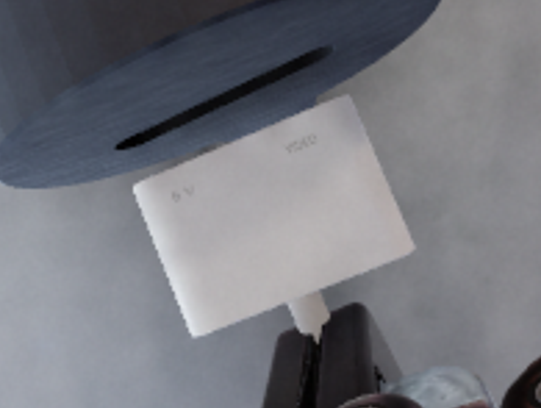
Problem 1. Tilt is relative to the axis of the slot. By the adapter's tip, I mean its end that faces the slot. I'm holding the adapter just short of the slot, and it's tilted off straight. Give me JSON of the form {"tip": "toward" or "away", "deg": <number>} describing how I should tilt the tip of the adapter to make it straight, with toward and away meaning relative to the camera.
{"tip": "away", "deg": 2}

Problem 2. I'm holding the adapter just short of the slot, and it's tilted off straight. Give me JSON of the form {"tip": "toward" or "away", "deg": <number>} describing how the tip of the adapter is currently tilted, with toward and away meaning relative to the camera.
{"tip": "toward", "deg": 2}

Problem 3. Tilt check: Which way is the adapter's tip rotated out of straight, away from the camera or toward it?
The tip is rotated 2° toward the camera.
